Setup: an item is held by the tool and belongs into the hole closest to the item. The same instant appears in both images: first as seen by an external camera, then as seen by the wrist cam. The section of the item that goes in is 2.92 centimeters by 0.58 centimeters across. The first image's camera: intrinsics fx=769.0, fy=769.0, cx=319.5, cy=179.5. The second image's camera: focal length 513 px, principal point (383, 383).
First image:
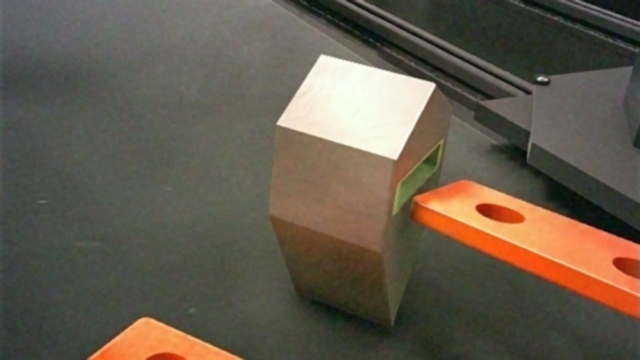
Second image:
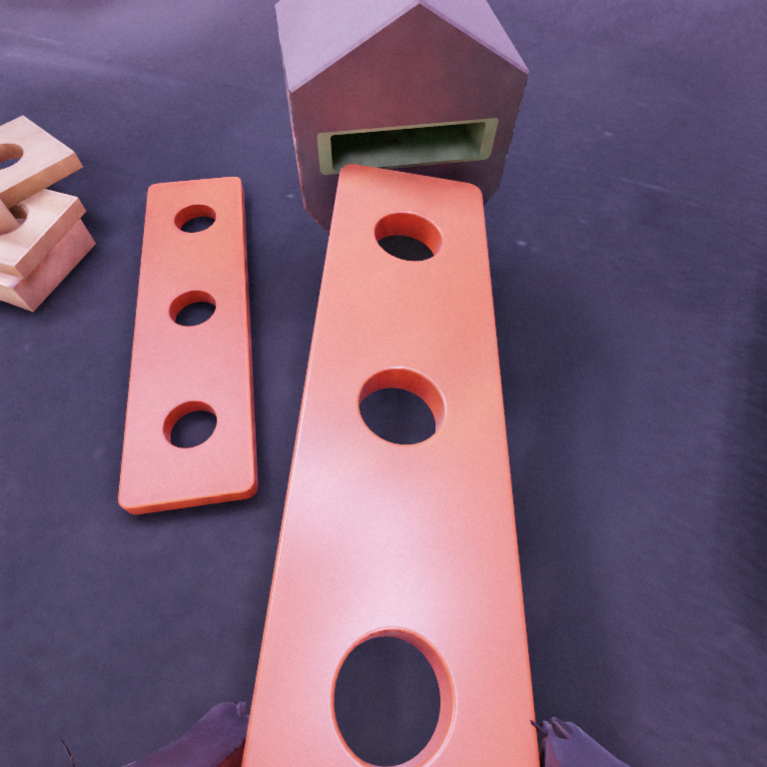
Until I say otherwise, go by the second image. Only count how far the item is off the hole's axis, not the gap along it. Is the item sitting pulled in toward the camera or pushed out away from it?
Pushed out away from the camera, 4 mm.
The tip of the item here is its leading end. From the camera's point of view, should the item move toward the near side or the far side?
Toward the near side.
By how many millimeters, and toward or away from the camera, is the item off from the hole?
4 mm away from the camera.
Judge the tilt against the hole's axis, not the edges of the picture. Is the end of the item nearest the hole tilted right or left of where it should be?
right
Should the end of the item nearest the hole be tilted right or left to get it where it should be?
left
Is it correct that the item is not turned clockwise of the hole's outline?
No
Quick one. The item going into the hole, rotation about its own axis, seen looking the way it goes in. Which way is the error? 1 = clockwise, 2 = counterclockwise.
1
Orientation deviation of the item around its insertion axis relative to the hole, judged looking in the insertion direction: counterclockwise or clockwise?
clockwise
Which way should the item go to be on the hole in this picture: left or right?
right
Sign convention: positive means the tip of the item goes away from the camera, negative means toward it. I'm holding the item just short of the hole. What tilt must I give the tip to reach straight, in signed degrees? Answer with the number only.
-6
